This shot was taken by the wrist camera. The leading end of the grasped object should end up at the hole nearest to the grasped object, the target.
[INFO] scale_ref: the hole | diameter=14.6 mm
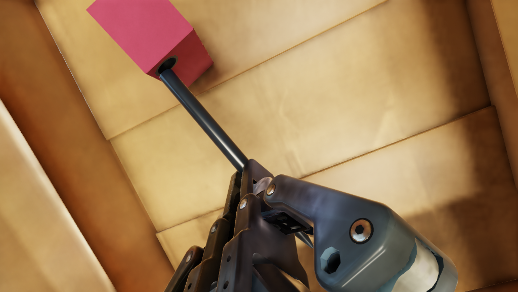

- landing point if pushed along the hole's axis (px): (162, 70)
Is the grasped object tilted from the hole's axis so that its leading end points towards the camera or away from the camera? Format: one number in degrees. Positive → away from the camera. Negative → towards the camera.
+9
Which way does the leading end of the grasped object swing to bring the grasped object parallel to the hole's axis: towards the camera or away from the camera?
towards
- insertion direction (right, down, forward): [-0.67, -0.74, -0.09]
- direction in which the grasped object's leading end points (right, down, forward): [-0.65, -0.76, 0.06]
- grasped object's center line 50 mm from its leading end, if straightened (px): (218, 131)
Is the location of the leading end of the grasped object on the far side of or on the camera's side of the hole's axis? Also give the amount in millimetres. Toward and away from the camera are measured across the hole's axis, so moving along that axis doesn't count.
far side, 1.8 mm
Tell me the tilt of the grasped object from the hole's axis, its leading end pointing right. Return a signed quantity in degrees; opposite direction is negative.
+2
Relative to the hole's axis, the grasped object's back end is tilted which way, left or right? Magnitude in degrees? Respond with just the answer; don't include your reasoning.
left, 2°
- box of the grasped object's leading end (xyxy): [159, 68, 172, 79]
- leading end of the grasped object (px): (165, 74)
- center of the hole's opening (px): (167, 65)
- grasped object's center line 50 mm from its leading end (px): (215, 132)
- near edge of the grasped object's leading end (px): (163, 71)
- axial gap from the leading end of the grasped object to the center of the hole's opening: 2.7 mm
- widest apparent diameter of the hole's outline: 23 px
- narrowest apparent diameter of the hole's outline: 9 px
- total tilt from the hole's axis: 9°
